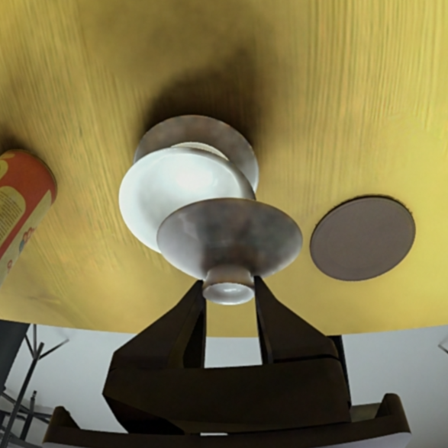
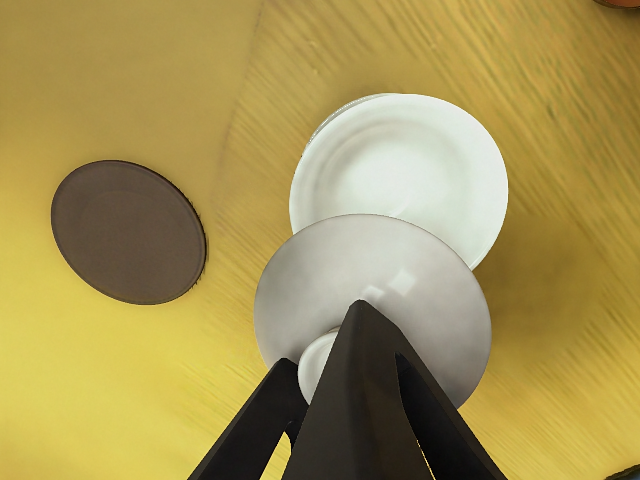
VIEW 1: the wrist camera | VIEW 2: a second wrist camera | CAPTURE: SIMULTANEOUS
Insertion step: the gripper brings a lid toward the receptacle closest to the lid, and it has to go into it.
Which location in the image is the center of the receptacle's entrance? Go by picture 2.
(395, 211)

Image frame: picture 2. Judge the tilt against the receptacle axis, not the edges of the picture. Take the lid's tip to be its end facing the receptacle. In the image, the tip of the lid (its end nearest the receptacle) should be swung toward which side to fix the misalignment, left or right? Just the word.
left

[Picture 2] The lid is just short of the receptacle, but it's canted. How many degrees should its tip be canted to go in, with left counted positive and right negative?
+7°

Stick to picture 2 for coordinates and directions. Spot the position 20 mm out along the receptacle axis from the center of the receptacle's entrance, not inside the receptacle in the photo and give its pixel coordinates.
(404, 228)

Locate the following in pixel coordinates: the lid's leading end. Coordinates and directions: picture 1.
(229, 243)

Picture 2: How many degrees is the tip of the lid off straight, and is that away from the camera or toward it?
13°, away from the camera

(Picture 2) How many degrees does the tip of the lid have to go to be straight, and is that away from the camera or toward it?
13°, toward the camera

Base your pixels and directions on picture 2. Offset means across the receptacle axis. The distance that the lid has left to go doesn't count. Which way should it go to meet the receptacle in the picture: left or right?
Right

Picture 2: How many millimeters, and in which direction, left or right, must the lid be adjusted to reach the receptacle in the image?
22.2 mm, right

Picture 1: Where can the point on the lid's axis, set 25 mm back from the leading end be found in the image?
(228, 287)

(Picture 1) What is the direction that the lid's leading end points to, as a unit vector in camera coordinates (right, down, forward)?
[0.04, -0.78, 0.62]

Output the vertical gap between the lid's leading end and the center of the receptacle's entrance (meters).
0.0422 m

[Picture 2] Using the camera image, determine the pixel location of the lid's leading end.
(362, 328)

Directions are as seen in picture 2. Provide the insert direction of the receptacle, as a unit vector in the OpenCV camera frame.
[0.06, -0.37, 0.93]

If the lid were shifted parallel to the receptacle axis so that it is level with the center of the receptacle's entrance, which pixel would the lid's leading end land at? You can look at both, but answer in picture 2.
(356, 269)

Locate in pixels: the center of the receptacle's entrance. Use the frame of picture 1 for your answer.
(187, 209)

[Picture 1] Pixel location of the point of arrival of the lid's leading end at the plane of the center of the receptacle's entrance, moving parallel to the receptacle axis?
(232, 197)

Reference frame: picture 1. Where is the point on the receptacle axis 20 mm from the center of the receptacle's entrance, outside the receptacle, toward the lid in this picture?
(182, 230)

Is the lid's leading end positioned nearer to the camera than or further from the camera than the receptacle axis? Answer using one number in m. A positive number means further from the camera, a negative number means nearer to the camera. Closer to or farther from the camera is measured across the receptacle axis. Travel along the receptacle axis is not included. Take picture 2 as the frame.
0.0208

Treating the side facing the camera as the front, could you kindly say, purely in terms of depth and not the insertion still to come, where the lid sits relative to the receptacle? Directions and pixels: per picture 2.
Behind it
